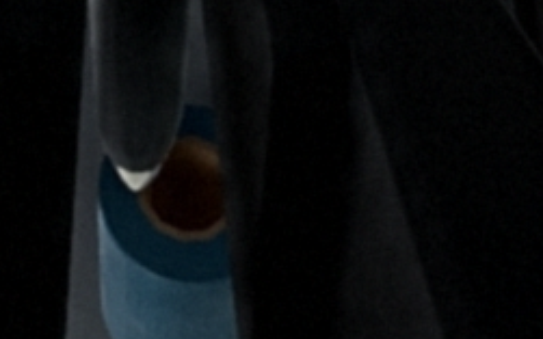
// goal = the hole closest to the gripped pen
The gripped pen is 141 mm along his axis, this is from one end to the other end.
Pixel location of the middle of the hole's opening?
(188, 186)
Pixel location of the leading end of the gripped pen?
(137, 182)
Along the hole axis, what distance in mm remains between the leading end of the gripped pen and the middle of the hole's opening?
1.6 mm
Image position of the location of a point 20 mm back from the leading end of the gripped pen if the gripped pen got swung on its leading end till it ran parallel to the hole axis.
(138, 99)
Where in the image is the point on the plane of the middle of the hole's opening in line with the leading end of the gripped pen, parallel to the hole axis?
(136, 188)
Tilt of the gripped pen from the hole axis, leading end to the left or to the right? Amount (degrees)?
0 degrees
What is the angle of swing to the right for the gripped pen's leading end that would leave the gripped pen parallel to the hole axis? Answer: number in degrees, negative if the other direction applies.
0
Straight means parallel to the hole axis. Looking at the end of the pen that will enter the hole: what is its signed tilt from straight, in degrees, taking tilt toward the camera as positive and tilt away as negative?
-6°
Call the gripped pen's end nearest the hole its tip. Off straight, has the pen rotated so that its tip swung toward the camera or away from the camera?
Away from the camera
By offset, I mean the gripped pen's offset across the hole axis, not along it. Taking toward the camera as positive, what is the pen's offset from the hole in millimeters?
0.9 mm
